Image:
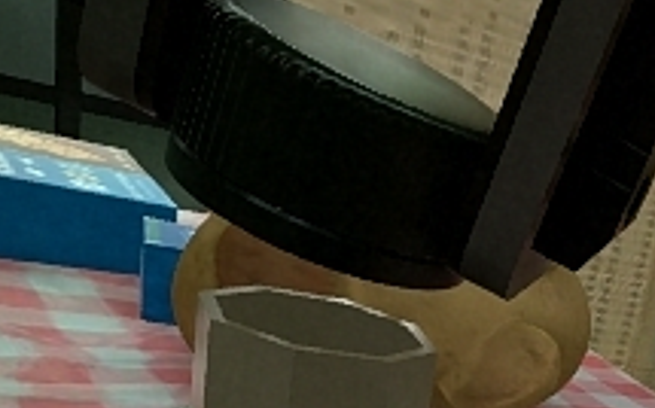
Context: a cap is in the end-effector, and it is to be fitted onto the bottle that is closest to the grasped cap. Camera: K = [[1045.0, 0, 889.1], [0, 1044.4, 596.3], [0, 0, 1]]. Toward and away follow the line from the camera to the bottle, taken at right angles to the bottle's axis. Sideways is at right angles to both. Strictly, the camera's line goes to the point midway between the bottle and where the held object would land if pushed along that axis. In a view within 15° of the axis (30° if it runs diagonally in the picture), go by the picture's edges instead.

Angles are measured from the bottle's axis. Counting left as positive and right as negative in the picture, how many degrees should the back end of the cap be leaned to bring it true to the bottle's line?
9.4°
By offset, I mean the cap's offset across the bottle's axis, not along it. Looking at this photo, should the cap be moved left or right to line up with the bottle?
It should be moved right.
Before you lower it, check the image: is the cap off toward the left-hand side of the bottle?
Yes
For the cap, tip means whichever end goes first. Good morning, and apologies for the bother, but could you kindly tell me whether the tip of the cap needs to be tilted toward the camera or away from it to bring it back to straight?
Toward
